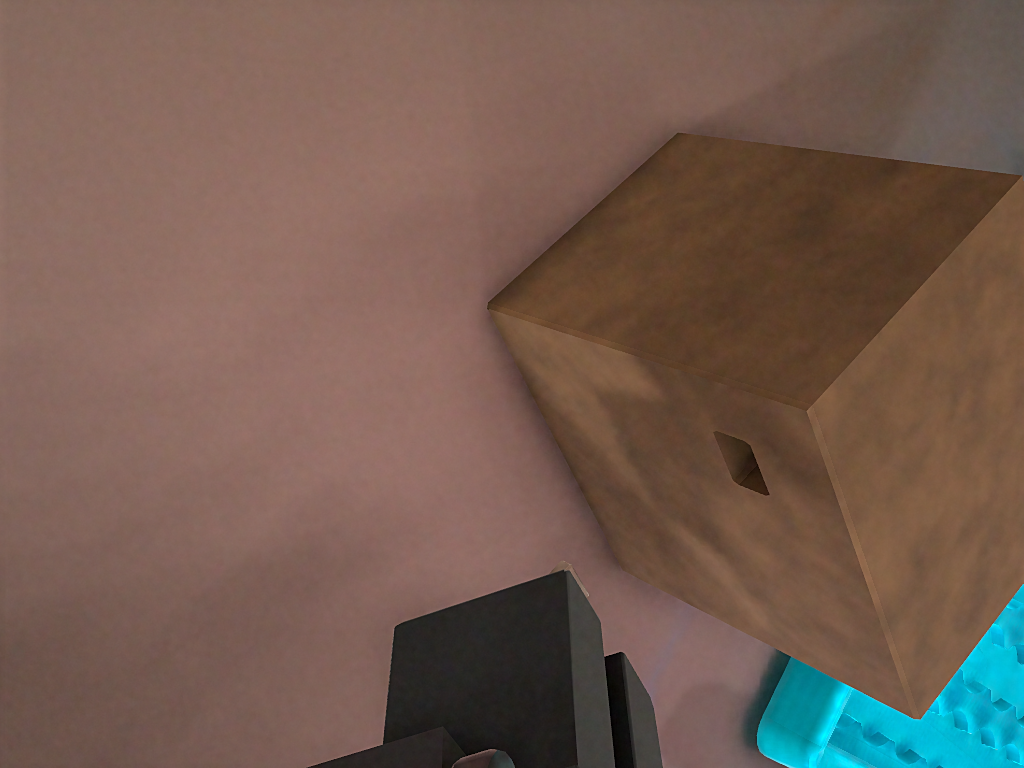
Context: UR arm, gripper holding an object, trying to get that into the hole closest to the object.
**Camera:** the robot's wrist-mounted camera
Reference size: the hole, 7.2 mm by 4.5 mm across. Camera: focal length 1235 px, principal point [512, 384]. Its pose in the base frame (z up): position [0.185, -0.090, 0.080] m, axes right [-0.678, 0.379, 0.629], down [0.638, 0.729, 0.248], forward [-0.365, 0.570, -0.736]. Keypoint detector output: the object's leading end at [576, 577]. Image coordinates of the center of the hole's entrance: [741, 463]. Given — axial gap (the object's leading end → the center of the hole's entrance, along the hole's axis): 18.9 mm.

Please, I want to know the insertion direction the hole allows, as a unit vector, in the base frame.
[-1.00, 0.00, 0.00]
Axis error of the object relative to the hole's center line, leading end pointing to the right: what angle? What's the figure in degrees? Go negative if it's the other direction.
-1
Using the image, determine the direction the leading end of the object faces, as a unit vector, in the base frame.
[-1.00, 0.00, -0.02]
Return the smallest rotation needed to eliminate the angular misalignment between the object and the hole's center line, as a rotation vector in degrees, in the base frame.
[0, 1, 0]
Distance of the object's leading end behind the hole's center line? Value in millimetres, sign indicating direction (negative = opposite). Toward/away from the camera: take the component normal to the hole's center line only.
-0.3
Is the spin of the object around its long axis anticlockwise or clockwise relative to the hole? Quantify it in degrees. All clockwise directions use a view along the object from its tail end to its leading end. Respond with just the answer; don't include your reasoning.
anticlockwise, 3°
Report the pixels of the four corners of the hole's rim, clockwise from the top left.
[711, 429], [749, 442], [770, 497], [734, 483]
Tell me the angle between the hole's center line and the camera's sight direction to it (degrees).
64°
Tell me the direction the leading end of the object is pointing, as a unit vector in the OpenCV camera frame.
[0.66, -0.64, 0.38]
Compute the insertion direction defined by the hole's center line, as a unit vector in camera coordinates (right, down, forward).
[0.68, -0.64, 0.36]
